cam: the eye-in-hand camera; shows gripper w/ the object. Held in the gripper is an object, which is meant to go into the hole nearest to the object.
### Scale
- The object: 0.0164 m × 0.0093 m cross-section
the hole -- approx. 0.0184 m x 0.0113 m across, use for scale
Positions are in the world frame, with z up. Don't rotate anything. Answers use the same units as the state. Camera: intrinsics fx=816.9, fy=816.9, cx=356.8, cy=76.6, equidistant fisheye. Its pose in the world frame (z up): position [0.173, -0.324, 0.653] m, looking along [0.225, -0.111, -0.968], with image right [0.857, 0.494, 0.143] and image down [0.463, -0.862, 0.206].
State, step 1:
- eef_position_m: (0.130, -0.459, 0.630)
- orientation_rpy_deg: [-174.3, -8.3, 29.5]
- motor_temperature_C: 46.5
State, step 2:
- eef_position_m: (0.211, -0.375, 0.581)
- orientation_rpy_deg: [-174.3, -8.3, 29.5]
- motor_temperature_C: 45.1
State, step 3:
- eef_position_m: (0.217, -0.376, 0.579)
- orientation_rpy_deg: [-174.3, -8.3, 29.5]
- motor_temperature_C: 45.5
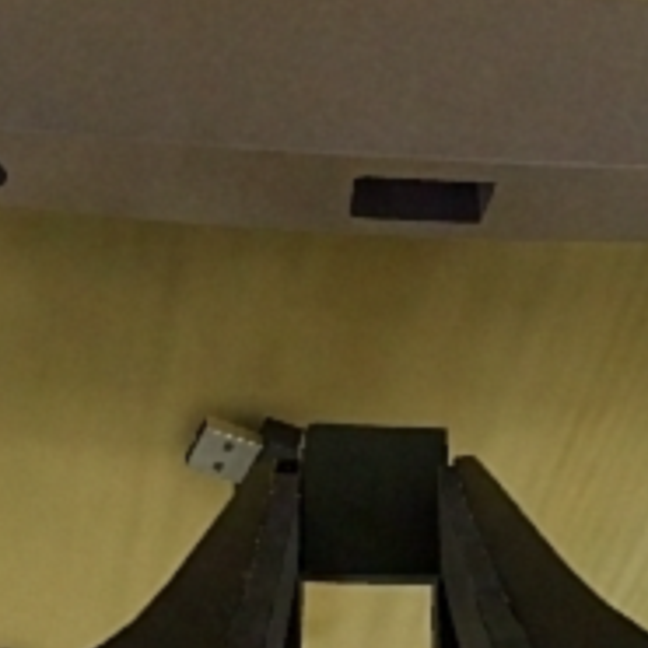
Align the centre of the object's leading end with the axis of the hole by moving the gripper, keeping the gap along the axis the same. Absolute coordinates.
(0.222, -0.372, 0.581)
